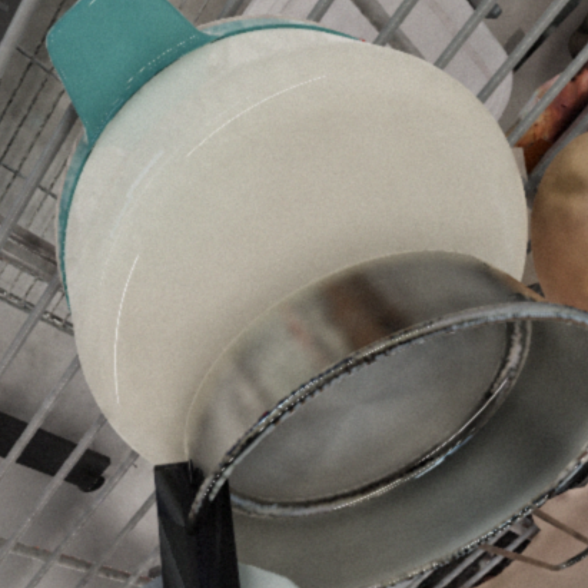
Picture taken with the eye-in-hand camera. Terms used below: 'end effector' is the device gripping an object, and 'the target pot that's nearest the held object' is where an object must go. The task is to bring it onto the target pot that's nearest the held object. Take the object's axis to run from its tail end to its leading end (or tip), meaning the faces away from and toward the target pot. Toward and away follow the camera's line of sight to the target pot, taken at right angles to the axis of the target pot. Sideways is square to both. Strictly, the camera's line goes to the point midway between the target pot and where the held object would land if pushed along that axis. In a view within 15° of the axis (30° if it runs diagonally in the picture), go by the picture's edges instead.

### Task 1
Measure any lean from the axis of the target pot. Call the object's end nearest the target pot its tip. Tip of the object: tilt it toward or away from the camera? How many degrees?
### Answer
Away, 10°

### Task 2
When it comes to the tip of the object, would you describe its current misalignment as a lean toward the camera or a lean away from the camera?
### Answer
Toward

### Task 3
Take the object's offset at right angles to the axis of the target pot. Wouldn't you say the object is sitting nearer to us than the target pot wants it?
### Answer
No
